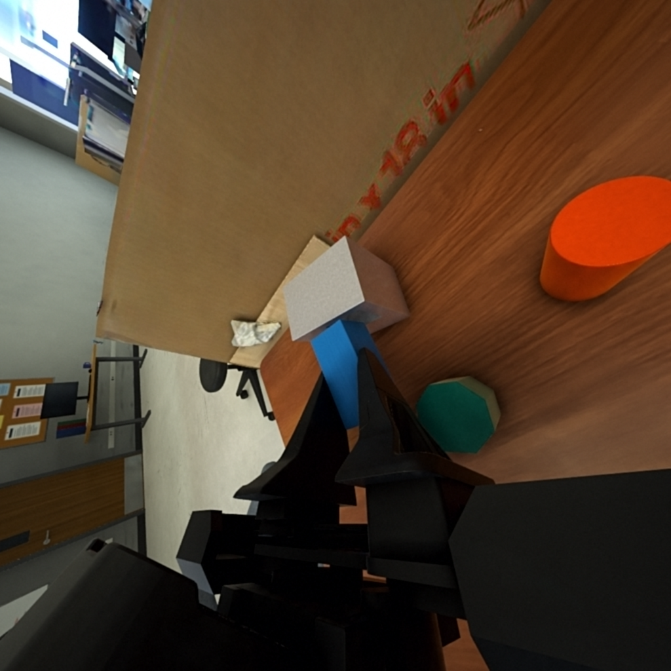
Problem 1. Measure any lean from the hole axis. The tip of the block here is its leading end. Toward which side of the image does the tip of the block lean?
Left
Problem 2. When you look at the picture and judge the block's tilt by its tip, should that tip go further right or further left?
The tip should go further right.
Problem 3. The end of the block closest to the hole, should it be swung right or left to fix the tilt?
It should be swung right.
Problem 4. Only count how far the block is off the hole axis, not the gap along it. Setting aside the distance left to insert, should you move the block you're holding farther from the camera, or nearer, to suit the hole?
Farther
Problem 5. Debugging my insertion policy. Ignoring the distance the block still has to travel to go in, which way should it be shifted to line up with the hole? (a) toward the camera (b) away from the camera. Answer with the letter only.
b
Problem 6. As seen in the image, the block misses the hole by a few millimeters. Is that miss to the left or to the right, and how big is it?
To the left, 13.0 mm
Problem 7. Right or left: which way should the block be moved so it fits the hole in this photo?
right
